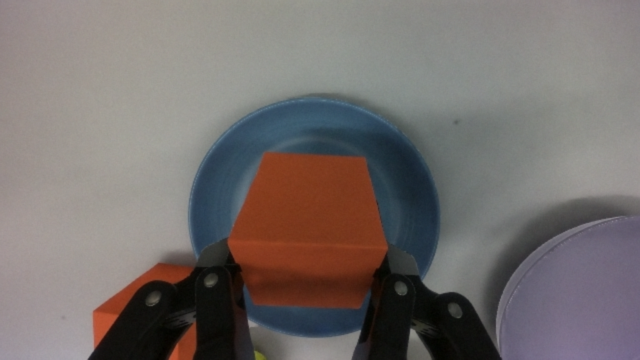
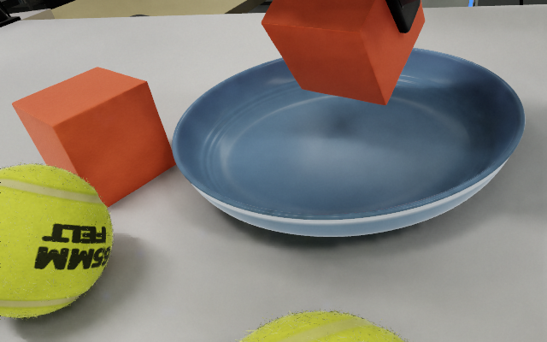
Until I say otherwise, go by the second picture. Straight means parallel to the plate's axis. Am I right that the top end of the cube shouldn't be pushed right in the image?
No

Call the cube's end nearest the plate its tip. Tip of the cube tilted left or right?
Right

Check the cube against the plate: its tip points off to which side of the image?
Right

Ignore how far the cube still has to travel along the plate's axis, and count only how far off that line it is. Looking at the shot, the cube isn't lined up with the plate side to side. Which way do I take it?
Left

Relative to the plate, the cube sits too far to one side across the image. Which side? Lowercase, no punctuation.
right

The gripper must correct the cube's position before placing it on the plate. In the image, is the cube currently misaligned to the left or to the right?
To the right

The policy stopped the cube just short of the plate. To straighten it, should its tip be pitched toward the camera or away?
Its tip should be pitched toward the camera.

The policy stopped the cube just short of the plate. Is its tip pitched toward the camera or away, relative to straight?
Its tip is pitched away from the camera.

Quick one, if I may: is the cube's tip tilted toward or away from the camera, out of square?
Away

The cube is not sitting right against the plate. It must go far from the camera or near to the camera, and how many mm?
Near to the camera, by 30.4 mm.

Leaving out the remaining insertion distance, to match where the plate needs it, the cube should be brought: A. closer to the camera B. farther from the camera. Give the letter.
A

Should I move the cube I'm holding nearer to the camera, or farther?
I should move it nearer.
